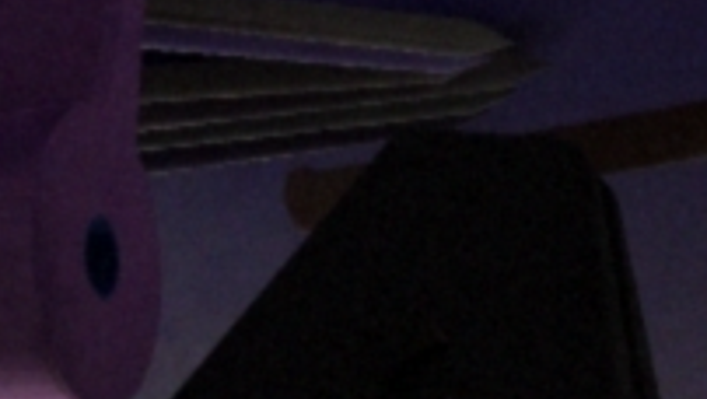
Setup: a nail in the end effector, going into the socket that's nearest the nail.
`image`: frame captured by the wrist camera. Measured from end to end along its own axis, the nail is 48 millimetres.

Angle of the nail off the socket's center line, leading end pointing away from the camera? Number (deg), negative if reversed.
8
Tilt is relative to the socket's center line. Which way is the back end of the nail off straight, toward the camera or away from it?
Toward the camera, by 8°.
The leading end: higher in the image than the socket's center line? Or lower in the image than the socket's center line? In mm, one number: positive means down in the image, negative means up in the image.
-2.9
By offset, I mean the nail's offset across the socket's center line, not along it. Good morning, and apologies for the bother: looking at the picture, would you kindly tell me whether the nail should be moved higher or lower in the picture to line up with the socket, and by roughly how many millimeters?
Lower, by 2.9 mm
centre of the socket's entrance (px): (102, 257)
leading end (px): (295, 200)
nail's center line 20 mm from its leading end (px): (551, 156)
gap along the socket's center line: 15.8 mm
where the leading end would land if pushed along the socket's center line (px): (103, 219)
